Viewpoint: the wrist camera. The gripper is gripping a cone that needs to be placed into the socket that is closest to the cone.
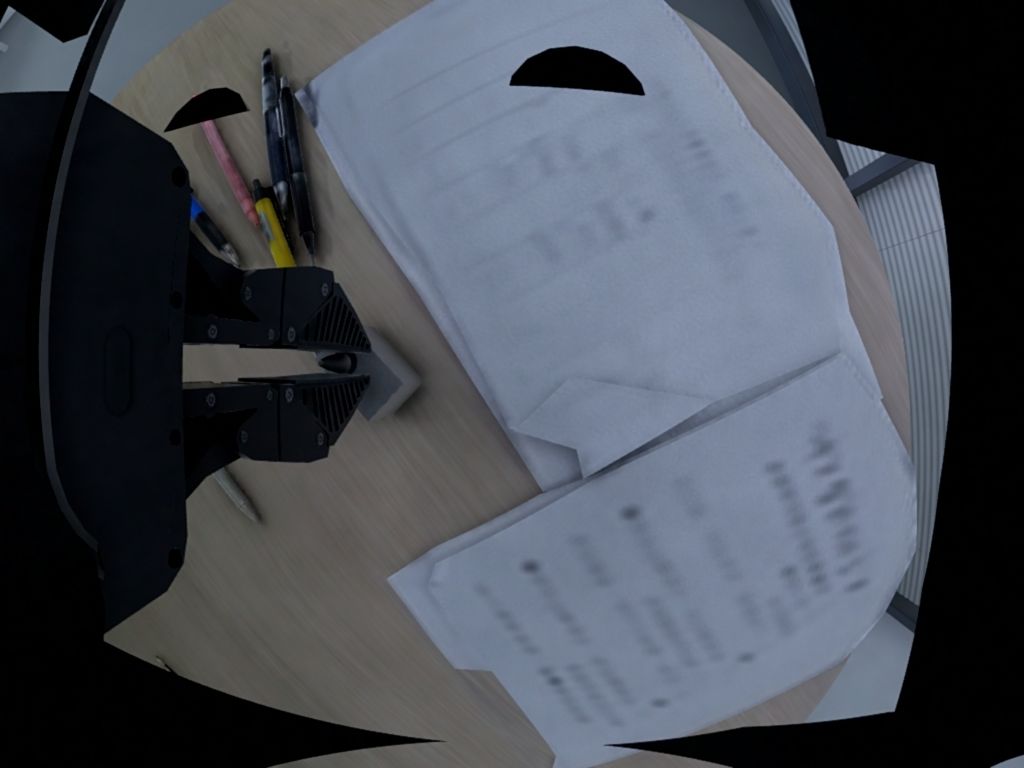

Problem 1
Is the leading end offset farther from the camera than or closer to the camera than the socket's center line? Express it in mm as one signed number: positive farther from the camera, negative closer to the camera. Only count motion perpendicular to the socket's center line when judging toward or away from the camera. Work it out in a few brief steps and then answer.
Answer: Leading end at [342, 363], socket at [344, 362]
Gap along the axis ≈ 15.9 mm
Pushed straight in, it lands at [356, 363]
Its miss has a component of 11.5 px closer to the camera
Scale that way ≈ 1.8 px/mm
Offset = 11.5 / 1.8 = 6.4 mm
Answer: -6.4

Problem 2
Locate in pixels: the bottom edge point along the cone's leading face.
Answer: [342, 373]

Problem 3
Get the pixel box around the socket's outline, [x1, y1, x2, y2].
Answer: [332, 348, 357, 376]

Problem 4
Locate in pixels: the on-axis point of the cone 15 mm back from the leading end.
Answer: [325, 363]

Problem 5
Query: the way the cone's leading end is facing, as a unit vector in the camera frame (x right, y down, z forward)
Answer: [0.14, -0.03, 0.99]

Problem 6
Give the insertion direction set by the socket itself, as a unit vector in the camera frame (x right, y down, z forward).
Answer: [0.09, -0.04, 1.00]

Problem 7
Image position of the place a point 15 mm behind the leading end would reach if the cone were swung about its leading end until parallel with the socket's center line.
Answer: [327, 363]

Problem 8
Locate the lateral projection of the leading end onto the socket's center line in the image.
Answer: [330, 361]
